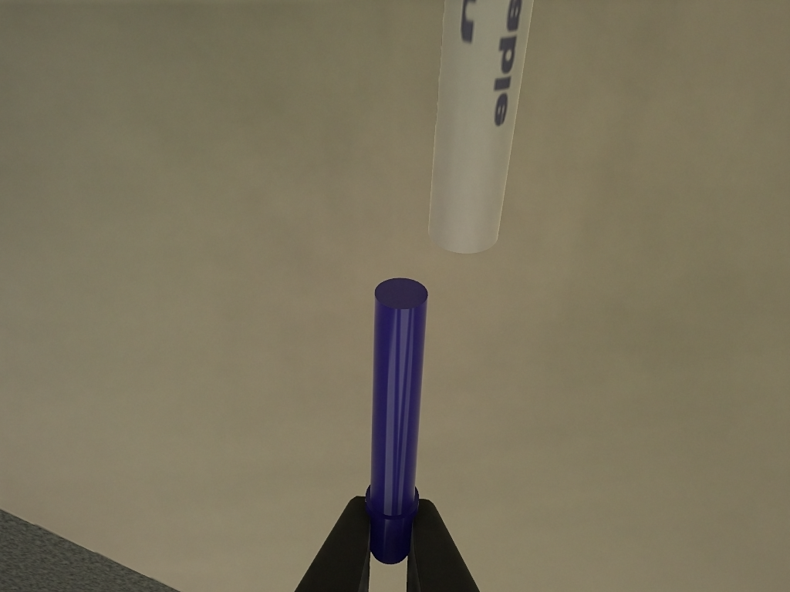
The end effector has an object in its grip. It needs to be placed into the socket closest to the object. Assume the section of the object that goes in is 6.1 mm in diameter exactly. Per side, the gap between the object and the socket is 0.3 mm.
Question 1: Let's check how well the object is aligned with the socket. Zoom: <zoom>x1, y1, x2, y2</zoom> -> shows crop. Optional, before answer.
<zoom>170, 150, 520, 500</zoom>
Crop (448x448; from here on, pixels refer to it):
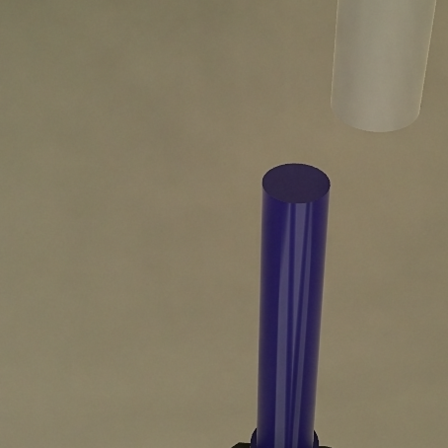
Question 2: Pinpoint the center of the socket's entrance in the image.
(375, 105)
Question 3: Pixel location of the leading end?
(296, 182)
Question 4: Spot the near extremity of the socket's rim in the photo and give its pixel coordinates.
(374, 127)
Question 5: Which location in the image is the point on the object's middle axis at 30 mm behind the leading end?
(286, 406)
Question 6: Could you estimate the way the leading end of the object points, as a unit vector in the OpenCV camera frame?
[0.03, -0.80, -0.59]
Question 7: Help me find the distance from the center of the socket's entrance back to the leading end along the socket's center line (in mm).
3.2 mm
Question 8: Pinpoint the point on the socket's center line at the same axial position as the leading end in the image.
(372, 133)
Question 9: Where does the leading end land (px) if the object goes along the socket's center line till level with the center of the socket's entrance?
(297, 153)
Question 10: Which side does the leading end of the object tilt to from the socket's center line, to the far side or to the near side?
Far side
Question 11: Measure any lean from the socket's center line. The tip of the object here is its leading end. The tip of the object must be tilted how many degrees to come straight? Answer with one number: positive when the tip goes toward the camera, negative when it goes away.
+3.7°
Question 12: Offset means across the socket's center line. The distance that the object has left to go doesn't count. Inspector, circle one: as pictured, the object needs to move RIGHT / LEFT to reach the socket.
Right
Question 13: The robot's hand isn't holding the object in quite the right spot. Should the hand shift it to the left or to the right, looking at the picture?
It should shift it to the right.
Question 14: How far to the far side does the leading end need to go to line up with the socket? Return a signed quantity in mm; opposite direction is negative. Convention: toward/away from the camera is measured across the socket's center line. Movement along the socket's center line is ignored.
8.0
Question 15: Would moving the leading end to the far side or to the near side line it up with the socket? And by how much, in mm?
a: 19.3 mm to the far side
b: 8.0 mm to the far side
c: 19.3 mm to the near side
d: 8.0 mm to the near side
b
